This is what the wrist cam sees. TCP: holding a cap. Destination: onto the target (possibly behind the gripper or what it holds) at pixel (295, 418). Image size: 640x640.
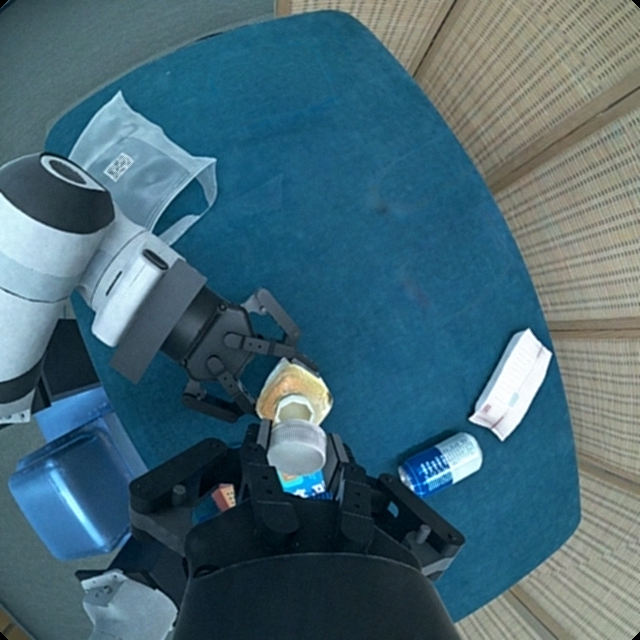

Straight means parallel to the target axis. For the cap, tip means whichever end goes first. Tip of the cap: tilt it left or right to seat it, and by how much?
Left by 7°
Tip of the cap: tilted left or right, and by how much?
Right by 7°
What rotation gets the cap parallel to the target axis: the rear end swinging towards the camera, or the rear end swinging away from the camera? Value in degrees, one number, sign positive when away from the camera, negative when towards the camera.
-28
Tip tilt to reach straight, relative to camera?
28° away from the camera.
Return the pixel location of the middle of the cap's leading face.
(297, 438)
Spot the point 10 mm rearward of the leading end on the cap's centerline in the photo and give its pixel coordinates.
(296, 451)
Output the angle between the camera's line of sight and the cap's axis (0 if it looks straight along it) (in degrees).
49
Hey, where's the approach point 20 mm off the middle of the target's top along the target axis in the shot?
(296, 427)
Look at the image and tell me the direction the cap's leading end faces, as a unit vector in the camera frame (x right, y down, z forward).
[0.01, -0.45, 0.89]
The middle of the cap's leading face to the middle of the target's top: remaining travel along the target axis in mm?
Can't tell exactly from this far: probably 32 to 57 mm. A closer look would settle it.
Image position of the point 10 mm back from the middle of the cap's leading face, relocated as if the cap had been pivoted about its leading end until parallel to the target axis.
(297, 444)
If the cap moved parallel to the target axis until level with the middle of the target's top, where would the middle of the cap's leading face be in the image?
(295, 419)
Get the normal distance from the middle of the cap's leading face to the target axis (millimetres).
0.3
